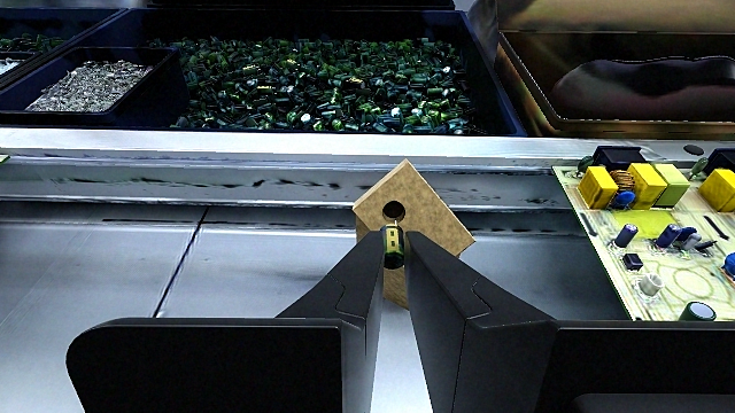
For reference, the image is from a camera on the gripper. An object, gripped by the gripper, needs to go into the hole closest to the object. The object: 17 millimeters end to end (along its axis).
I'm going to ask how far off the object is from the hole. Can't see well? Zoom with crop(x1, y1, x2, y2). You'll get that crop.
crop(320, 180, 440, 300)
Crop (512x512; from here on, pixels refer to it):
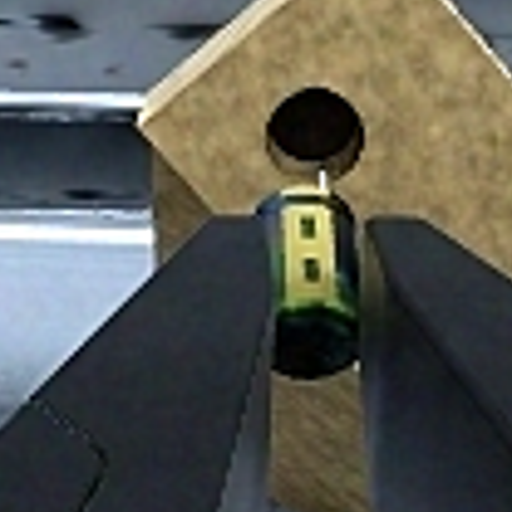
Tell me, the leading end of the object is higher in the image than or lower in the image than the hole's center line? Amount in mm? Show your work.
Leading end at (300, 189), hole at (314, 136)
Gap along the axis ≈ 30.8 mm
Pushed straight in, it lands at (295, 112)
Its miss has a component of 24.2 px up in the image
Scale that way ≈ 9.67 px/mm
Offset = 24.2 / 9.67 = 2.5 mm
So: 2.5 mm higher
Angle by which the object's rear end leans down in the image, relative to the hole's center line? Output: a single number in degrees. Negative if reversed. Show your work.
Leading end at (300, 189)
10 mm back along its center line: (305, 274)
If it were straight, that would be at (303, 222)
The difference has a component of 55.8 px down in the image
At about 12.68 px/mm, that's 55.8 / 12.68 = 4.4 mm
Its rear end leans asin(4.4 / 10) = 26° that way, so its leading end points up in the image
So: +26
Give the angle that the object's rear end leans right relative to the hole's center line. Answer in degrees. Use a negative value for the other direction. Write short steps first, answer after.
Leading end at (300, 189)
10 mm back along its center line: (305, 274)
If it were straight, that would be at (303, 222)
The difference has a component of 3.8 px right
At about 13.35 px/mm, that's 3.8 / 13.35 = 0.3 mm
Its rear end leans asin(0.3 / 10) = 2° that way, so its leading end points left
So: +2
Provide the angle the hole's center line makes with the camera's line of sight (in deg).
13
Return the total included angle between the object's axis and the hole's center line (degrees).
26
